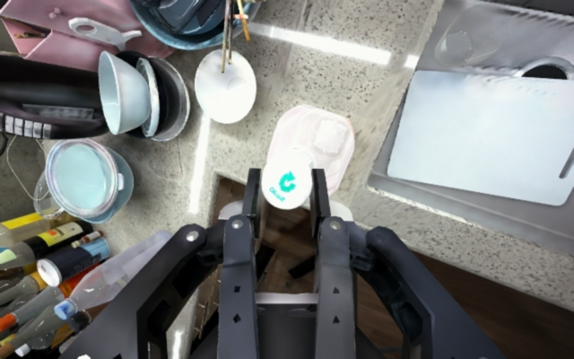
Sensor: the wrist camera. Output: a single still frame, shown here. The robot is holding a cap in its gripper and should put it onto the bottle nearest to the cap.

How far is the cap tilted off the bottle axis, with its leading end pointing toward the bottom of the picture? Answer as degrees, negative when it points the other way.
2
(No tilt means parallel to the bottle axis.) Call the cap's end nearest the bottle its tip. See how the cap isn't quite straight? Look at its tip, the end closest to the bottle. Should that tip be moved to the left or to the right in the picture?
Right
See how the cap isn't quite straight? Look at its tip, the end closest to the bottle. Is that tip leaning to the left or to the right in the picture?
Left
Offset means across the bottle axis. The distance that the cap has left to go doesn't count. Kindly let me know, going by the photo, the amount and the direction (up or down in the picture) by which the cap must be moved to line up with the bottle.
Up, 2.6 mm
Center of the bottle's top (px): (289, 171)
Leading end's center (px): (287, 176)
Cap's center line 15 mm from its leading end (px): (287, 182)
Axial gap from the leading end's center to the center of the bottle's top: 6.3 mm
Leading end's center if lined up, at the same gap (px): (287, 173)
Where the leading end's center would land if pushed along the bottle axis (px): (289, 174)
